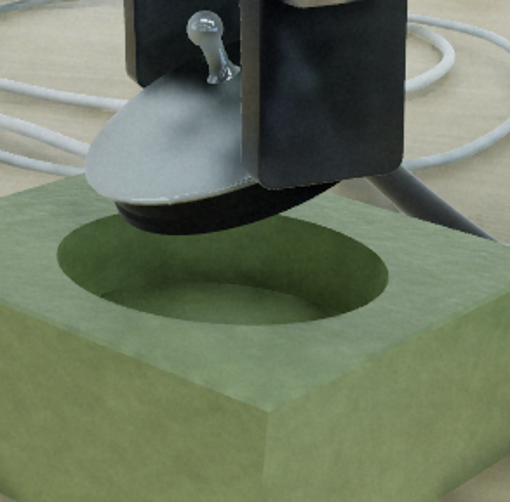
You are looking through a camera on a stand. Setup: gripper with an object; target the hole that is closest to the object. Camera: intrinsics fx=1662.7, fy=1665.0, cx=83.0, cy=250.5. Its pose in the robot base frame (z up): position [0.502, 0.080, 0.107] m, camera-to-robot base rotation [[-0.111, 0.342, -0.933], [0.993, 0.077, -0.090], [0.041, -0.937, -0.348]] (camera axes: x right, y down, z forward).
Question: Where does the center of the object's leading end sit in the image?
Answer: x=254, y=152
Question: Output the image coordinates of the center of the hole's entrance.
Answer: x=221, y=260
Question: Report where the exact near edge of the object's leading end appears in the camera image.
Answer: x=261, y=221
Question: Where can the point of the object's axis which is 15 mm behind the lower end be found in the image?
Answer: x=221, y=68
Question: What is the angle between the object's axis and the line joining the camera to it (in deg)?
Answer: 65
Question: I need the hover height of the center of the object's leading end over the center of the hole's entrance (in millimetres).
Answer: 23
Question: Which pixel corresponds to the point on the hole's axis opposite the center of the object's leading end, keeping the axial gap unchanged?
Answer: x=231, y=129
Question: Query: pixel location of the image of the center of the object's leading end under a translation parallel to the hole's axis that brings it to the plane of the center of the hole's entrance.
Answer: x=243, y=287
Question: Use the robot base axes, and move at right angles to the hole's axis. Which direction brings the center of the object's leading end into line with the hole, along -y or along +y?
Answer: -y
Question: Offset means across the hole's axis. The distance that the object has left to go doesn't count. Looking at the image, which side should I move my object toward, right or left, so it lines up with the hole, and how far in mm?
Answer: Left, 4 mm
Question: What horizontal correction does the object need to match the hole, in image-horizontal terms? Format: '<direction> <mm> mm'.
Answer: left 4 mm
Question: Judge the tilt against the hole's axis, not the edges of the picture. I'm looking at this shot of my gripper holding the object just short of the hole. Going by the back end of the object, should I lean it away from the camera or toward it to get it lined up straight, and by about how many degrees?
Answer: Away from the camera, 10°
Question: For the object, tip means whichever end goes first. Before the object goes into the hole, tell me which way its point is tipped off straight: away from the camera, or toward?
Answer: Away
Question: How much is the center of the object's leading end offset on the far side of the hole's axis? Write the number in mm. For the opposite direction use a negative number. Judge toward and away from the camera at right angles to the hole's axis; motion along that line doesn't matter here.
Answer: -12
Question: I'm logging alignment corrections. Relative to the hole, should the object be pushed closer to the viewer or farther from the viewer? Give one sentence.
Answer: It should be pushed farther from the viewer.
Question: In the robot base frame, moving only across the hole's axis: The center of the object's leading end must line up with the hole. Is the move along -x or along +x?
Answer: -x
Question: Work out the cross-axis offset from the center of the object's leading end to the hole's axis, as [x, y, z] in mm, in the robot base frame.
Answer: [-11.7, -3.9, 0.0]
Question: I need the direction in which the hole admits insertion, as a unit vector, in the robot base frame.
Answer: [0.00, 0.00, -1.00]
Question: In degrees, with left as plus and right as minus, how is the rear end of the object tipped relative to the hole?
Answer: +24°
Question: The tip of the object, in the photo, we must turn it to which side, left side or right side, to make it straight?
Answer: left
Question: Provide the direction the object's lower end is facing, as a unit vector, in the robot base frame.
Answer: [-0.16, 0.40, -0.90]
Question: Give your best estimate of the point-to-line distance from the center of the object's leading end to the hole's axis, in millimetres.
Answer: 12
